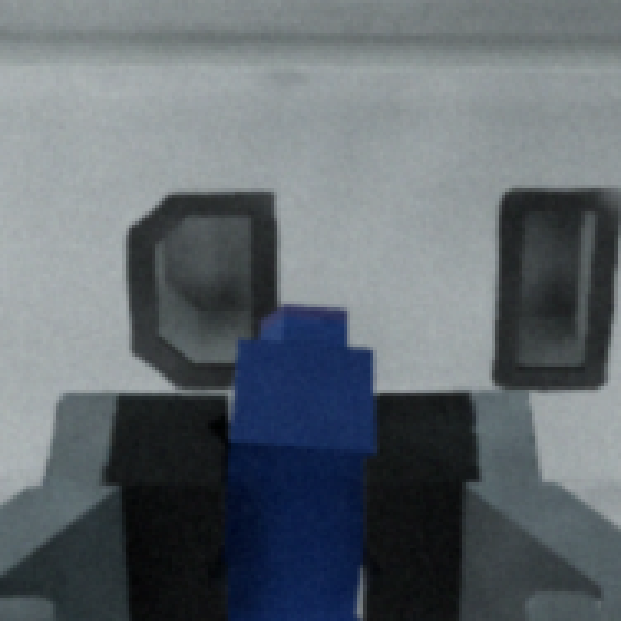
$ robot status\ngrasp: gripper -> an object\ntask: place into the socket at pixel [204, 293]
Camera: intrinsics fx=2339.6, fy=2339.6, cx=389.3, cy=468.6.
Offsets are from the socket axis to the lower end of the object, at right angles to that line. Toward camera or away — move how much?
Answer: 6.1 mm away from the camera.
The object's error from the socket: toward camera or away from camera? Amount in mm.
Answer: Toward camera, 6.1 mm.
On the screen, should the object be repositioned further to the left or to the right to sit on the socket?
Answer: It should be repositioned further to the left.
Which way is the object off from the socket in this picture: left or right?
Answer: right
